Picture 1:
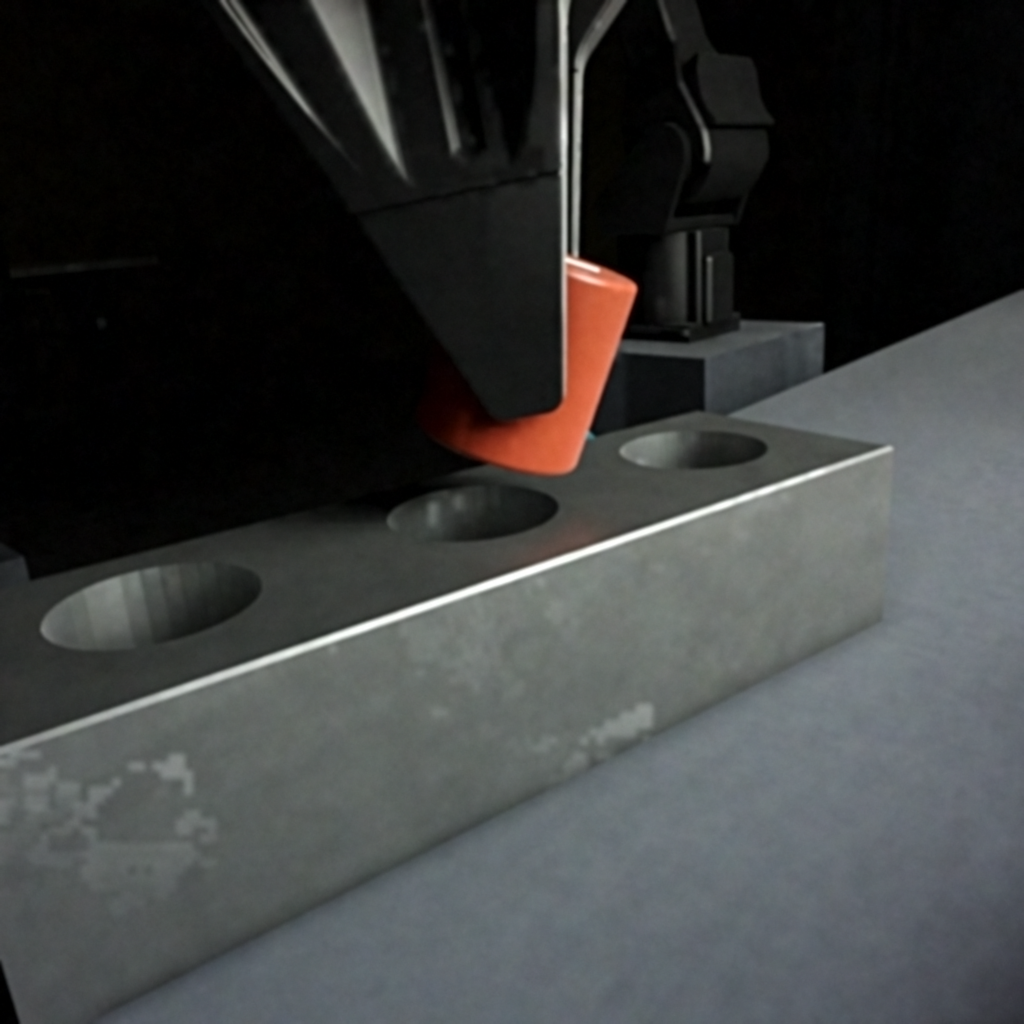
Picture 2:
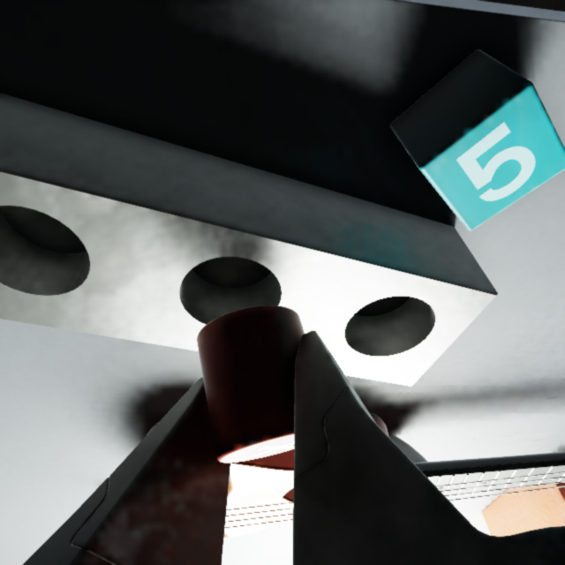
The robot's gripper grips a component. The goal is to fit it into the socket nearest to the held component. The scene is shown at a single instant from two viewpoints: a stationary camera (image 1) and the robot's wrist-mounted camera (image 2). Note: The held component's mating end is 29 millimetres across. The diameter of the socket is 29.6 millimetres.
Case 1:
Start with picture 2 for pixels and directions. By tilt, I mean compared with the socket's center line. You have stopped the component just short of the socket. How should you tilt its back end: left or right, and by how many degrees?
Left, 12°
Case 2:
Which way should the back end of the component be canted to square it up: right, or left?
It should be canted left.
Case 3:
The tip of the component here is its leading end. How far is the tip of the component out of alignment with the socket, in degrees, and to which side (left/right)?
12 degrees, left
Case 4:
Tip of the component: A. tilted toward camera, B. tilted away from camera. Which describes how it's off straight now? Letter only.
A
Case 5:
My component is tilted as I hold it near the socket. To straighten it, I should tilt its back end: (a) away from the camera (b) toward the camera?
b
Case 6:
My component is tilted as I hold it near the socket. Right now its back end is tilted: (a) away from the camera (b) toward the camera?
a
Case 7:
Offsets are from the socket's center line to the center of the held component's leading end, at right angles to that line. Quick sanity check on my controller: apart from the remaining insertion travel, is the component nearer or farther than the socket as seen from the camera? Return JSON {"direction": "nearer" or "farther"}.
{"direction": "farther"}
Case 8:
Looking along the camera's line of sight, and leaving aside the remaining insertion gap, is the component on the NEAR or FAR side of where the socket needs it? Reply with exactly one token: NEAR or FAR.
FAR
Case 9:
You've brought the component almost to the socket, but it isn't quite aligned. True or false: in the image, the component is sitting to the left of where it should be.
False
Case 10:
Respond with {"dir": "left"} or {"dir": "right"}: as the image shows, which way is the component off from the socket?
{"dir": "right"}
